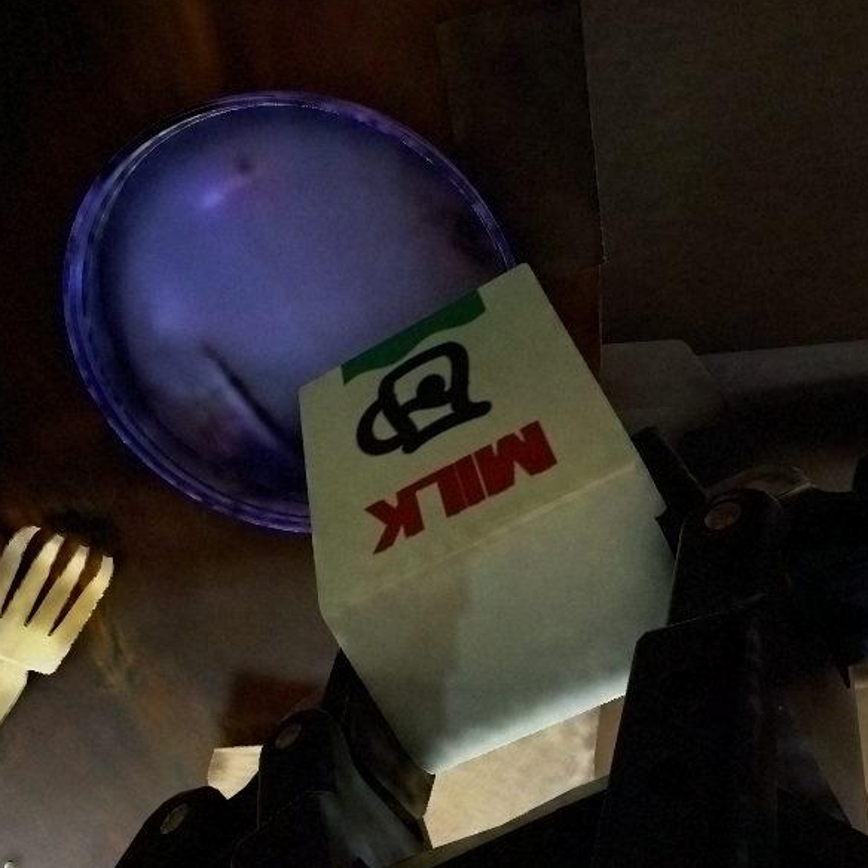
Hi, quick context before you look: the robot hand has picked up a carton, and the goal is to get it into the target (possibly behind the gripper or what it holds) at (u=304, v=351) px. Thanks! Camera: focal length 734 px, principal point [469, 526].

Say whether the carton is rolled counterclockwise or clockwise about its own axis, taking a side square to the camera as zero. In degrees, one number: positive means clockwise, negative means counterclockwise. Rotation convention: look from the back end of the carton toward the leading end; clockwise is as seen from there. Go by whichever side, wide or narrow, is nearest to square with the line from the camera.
-12.8
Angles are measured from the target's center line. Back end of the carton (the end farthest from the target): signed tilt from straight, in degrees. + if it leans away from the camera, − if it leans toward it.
11.7°
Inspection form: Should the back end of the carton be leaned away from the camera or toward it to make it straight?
The back end should be leaned 11.7° toward the camera.
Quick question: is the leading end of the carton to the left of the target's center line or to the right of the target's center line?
right
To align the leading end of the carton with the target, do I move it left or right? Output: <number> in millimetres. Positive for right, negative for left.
-35.0
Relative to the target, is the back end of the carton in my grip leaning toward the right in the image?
Yes
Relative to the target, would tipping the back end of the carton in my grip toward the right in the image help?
No
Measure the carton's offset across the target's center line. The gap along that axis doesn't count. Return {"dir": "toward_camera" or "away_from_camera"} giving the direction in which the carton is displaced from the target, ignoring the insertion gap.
{"dir": "away_from_camera"}
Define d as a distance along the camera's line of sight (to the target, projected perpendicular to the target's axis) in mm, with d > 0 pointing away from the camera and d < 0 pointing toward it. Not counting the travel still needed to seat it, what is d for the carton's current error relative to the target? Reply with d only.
6.2
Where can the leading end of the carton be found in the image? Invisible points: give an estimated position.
[467, 408]
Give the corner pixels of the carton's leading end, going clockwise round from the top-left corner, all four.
[296, 386], [531, 253], [612, 427], [420, 523]
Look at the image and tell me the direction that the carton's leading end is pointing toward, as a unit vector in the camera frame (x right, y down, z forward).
[-0.20, -0.73, 0.66]
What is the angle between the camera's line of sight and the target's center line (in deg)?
23.0
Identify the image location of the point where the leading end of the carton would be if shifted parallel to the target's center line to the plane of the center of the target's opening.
[465, 394]
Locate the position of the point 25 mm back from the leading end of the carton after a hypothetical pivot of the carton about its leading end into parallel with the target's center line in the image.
[475, 468]
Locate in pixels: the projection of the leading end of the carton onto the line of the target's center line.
[300, 365]
